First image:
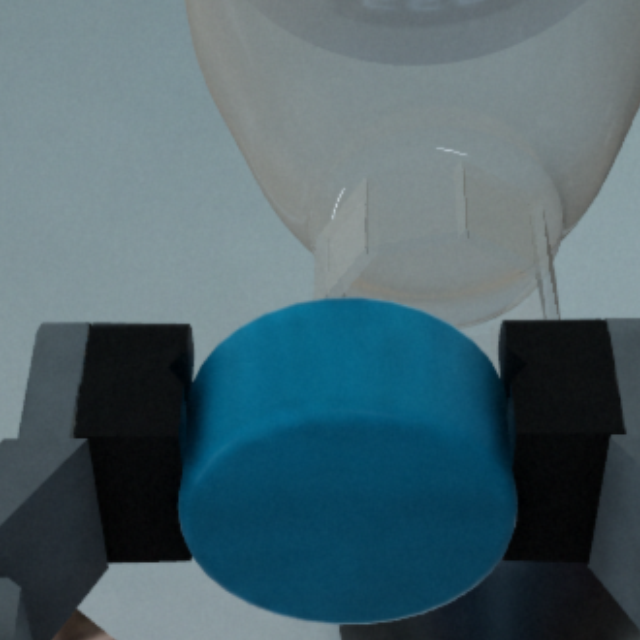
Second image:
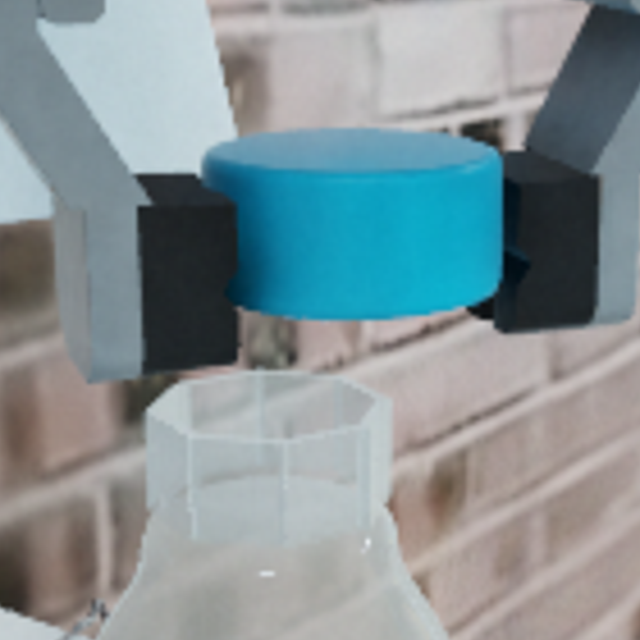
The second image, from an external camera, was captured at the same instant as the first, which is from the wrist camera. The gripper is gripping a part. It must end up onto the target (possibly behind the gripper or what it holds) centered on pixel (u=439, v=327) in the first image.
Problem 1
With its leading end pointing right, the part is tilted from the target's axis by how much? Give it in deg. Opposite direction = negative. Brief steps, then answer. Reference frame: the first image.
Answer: Leading end at (346, 410)
10 mm back along its center line: (346, 487)
If it were straight, that would be at (344, 486)
The difference has a component of 1.7 px right
At about 10.78 px/mm, that's 1.7 / 10.78 = 0.2 mm
Its back end leans asin(0.2 / 10) = 1° that way, so its leading end points left
Answer: -1
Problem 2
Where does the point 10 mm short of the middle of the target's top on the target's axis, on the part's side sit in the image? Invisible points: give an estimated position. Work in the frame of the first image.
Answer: (441, 397)
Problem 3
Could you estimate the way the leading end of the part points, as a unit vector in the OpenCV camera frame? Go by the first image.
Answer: [0.04, -0.74, 0.67]
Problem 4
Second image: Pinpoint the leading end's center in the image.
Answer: (355, 287)
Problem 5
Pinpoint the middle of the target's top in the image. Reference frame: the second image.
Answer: (270, 404)
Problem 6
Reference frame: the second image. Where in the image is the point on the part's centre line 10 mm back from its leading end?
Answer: (354, 195)
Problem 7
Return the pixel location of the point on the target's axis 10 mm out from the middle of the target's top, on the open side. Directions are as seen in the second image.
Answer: (269, 313)
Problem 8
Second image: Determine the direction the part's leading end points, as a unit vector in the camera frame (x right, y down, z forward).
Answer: [-0.03, 0.97, 0.26]
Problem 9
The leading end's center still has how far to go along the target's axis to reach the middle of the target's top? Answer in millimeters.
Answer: 12.2 mm
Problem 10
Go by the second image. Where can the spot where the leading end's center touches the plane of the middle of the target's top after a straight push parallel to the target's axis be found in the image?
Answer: (354, 396)
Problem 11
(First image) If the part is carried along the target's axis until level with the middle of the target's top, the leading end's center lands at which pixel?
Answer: (347, 325)
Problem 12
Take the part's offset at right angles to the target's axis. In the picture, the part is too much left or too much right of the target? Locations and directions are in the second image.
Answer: Too much right
